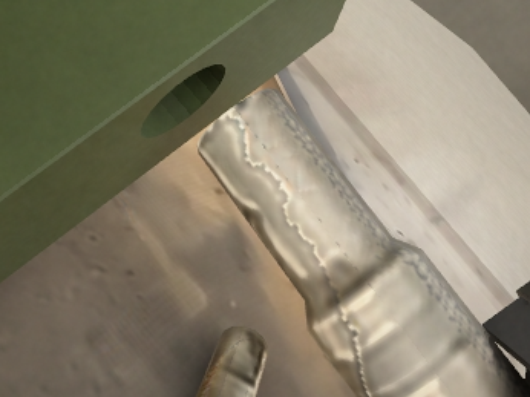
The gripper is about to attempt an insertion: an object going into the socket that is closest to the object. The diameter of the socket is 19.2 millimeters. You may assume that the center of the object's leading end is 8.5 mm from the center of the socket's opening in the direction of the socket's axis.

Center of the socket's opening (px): [183, 102]
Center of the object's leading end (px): [236, 119]
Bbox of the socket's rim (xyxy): [140, 64, 225, 137]
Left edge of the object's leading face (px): [195, 149]
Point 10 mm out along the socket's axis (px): [218, 143]
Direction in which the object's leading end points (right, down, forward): [-0.57, -0.79, 0.21]
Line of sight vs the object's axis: 76°
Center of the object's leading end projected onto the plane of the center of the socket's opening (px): [206, 84]
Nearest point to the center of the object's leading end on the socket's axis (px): [213, 137]

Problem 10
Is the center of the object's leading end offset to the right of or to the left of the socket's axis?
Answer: Right

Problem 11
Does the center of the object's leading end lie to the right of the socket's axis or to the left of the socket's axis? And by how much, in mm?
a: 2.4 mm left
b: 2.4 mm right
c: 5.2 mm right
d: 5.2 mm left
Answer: c

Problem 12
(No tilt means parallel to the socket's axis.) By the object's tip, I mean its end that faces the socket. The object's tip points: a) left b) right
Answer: b

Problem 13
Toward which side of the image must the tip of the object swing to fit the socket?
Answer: Left
